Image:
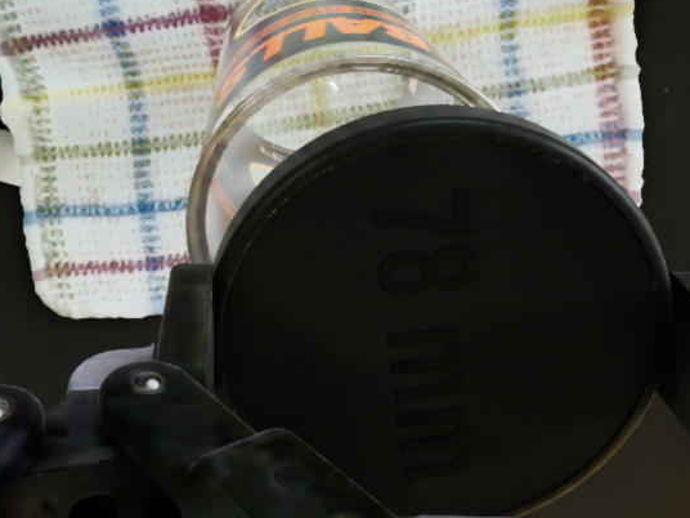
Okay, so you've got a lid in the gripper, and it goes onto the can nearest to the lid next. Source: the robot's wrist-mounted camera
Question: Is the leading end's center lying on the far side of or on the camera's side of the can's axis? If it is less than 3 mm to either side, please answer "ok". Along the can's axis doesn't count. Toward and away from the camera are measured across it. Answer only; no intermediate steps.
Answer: far side

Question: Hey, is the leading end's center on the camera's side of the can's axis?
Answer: no
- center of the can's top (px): (361, 230)
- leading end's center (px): (426, 318)
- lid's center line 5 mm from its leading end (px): (432, 332)
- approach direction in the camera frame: [0.02, -0.32, 0.95]
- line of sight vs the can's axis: 24°
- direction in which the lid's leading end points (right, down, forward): [0.02, -0.32, 0.95]
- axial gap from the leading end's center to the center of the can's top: 33 mm
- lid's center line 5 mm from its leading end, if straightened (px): (431, 332)
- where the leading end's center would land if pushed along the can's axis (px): (398, 243)
